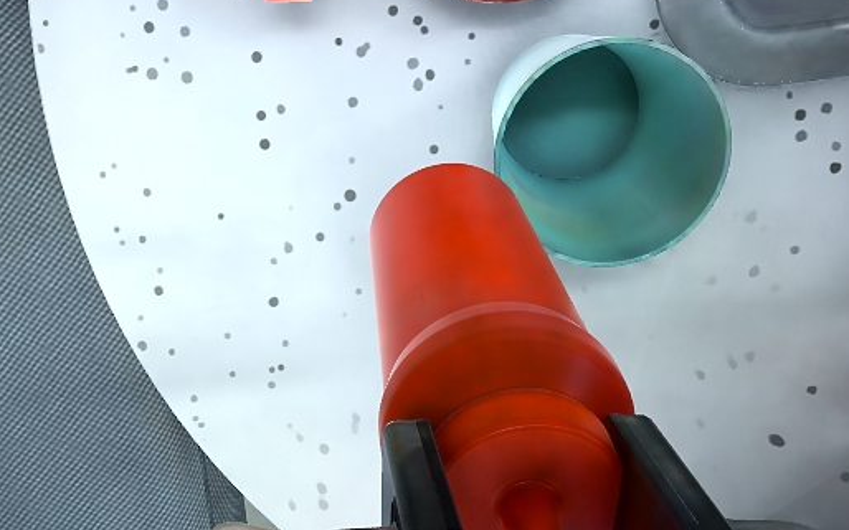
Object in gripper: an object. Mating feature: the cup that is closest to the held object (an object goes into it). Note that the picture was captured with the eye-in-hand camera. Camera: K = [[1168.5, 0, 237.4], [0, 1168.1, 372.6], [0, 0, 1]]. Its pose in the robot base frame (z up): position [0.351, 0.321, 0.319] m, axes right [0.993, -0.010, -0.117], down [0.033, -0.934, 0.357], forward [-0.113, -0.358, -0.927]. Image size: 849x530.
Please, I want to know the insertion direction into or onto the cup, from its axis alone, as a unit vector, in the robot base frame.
[0.00, 0.00, -1.00]
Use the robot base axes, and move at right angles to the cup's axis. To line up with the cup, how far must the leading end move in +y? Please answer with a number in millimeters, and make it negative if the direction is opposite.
12.7
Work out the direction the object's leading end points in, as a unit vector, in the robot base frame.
[-0.09, 0.18, -0.98]
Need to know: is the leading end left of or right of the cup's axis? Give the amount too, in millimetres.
Left, 34.3 mm
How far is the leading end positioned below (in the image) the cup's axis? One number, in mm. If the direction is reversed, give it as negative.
13.0
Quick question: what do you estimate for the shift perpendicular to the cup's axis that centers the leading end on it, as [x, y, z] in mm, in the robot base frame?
[34.4, 12.7, 0.0]
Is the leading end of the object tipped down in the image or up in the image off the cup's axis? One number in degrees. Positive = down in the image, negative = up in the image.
-10
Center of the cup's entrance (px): x=611, y=156
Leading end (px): x=445, y=232
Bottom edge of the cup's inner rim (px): x=599, y=262
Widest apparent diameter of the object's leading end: 156 px
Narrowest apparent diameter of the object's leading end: 137 px
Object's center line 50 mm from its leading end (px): x=482, y=357
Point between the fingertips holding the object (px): x=512, y=477
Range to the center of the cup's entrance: 26.1 cm
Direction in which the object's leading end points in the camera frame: [0.03, -0.52, 0.86]
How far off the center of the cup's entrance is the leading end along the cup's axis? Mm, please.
Can't tell exactly from nearly end-on: probably 8 to 35 mm. A side view would help.
